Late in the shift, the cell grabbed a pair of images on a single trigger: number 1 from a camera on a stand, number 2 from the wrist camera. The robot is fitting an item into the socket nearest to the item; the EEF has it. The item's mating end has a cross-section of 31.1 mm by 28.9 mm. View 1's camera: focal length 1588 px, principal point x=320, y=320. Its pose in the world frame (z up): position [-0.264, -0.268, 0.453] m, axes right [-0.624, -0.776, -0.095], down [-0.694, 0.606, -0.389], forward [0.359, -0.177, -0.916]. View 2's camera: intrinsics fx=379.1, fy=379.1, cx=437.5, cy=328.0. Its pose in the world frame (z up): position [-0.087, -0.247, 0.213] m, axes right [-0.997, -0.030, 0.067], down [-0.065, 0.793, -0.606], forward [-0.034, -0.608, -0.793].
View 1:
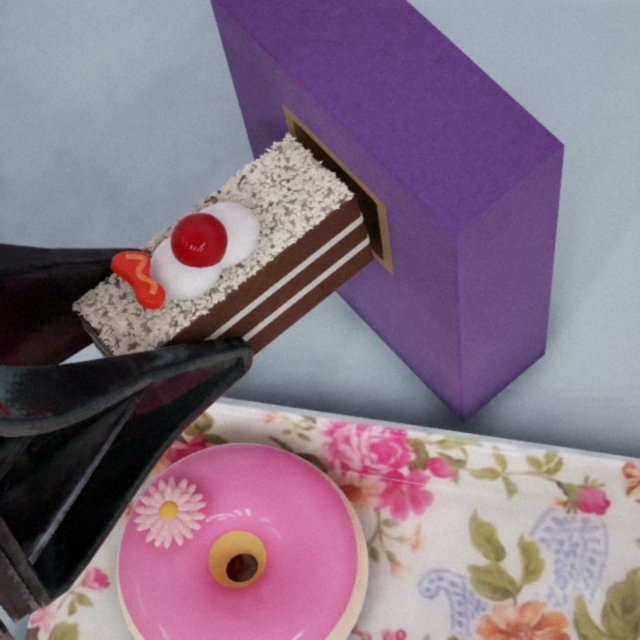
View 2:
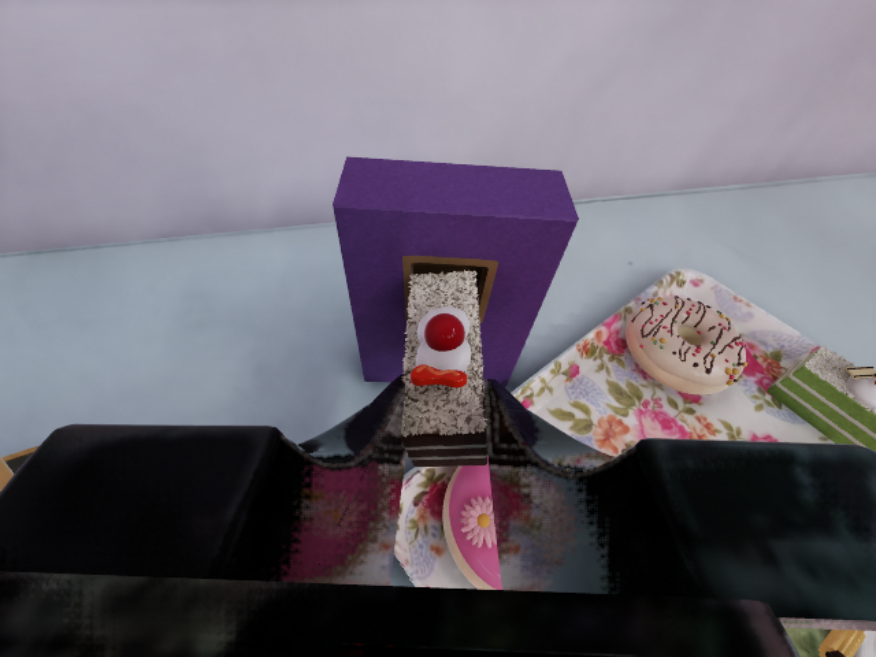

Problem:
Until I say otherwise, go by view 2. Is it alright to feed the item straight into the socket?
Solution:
Not yet. Twist the item 9.9° clockwise, as seen from its rear end. Then guide it straight in.
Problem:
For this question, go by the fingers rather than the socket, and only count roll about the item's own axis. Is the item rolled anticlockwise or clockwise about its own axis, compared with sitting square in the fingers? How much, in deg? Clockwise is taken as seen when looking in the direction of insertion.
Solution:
Anticlockwise, 6.2°
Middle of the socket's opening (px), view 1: x=339, y=192
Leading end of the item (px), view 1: x=334, y=194
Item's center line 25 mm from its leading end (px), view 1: x=259, y=251
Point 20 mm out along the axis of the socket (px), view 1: x=280, y=239
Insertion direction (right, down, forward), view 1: [0.76, -0.62, 0.19]
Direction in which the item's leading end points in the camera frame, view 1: [0.77, -0.61, 0.20]
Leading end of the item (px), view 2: x=445, y=295
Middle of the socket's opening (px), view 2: x=446, y=292
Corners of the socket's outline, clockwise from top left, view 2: x=411, y=262, x=489, y=266, x=476, y=318, x=410, y=315
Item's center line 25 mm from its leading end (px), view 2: x=445, y=339
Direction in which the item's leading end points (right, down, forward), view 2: [0.01, -0.78, 0.62]
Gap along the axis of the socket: 1.4 mm
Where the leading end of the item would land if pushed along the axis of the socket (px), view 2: x=445, y=292
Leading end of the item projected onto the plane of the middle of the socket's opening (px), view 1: x=338, y=190
